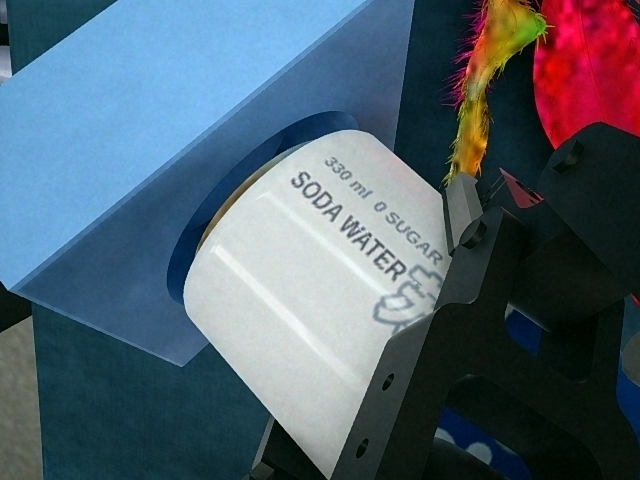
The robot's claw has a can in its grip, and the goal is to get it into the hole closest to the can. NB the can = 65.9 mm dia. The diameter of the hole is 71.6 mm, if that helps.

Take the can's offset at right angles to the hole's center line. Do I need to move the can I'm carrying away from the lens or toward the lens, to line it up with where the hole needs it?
I need to move it away from the lens.

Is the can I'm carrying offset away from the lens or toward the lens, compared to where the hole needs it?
It's offset toward the lens.
